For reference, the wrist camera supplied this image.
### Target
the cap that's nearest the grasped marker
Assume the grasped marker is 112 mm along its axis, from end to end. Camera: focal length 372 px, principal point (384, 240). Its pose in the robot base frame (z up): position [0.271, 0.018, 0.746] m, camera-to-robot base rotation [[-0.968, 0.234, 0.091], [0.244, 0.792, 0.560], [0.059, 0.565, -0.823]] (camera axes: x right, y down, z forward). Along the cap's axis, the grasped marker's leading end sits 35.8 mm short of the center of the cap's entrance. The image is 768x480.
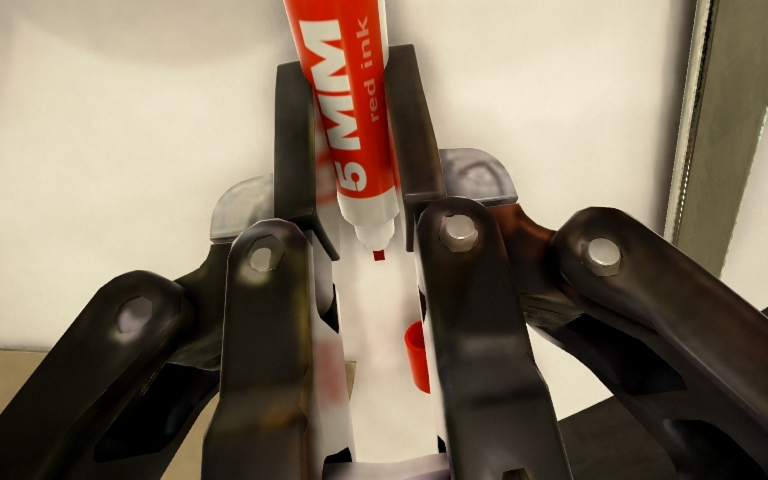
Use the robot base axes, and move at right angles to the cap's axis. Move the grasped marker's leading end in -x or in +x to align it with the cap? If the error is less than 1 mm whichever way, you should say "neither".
-x
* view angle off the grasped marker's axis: 40°
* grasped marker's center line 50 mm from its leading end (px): (353, 107)
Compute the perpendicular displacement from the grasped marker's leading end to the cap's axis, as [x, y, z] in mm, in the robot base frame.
[-7.1, 0.0, 3.4]
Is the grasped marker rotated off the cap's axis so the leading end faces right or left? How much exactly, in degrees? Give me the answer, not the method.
left, 6°
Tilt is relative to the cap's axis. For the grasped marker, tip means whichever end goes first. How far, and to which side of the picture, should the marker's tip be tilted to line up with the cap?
6° to the right
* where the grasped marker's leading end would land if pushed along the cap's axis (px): (404, 331)
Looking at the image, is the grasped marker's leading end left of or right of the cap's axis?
left
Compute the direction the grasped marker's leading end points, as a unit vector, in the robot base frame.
[0.12, 0.97, -0.22]
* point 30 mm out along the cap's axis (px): (406, 272)
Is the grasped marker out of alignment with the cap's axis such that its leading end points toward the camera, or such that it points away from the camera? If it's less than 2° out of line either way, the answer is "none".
away
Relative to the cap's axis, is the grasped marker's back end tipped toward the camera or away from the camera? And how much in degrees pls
toward, 13°
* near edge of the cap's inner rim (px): (428, 347)
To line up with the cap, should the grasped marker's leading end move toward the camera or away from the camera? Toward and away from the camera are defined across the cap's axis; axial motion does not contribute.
toward
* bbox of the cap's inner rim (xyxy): [407, 321, 441, 348]
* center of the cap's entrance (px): (424, 334)
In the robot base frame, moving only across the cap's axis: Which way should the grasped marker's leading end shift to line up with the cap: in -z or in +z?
+z
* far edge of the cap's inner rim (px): (420, 322)
